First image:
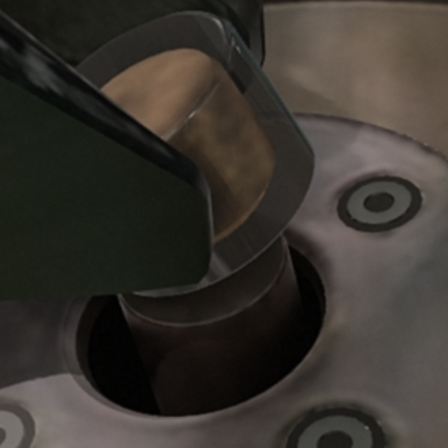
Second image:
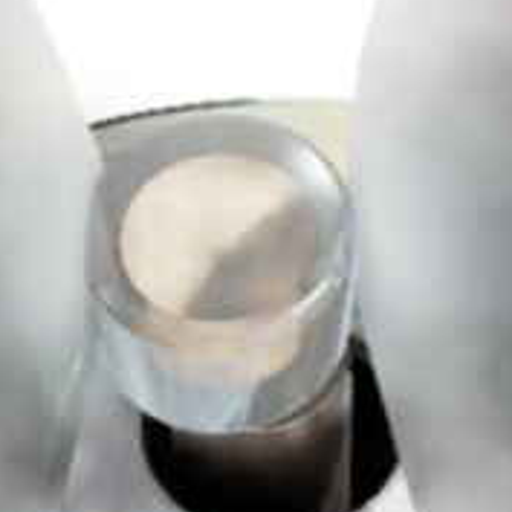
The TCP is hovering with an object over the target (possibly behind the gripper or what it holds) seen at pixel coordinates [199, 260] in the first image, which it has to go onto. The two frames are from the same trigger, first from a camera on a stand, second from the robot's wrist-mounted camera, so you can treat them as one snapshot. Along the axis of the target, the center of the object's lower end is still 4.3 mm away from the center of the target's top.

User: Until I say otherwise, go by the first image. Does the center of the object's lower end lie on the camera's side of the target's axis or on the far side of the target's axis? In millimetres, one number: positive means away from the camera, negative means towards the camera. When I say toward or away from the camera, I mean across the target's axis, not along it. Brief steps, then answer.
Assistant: The first image: lower end at (211, 209), target at (199, 260)
The second image: lower end at (224, 313), target at (258, 355)
Let g be the gap along the axis, d the offset away from the first image's camera, and s the offset to the right in the first image
s ≈ 2.7 mm
In the first image it looks 4.7 mm out along the axis: 0.75 g + 0.66 d - 0.01 s = 4.7
In the second image it looks -3.1 mm across the axis (right is positive): -0.94 d - 0.33 s = -3.1
Solving: g = 4.2 mm, d = 2.4 mm
Answer: 2.4

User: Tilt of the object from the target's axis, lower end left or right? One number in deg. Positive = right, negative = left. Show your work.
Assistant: Lower end at (211, 209)
10 mm back along its center line: (160, 140)
If it were straight, that would be at (188, 133)
The difference has a component of 29.3 px left
At about 10.1 px/mm, that's 29.3 / 10.1 = 2.9 mm
Its rear end leans asin(2.9 / 10) = 17° that way, so its lower end points right
Answer: 17

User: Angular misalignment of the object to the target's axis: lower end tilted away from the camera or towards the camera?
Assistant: towards
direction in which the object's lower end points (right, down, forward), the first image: [0.53, 0.68, 0.51]
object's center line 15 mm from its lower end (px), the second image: (218, 229)
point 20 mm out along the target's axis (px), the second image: (249, 194)
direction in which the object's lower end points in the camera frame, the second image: [-0.03, 0.68, 0.73]
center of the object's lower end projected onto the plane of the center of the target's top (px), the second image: (227, 344)
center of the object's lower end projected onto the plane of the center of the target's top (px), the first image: (220, 239)

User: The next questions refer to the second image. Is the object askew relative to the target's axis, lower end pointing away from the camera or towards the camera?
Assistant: away
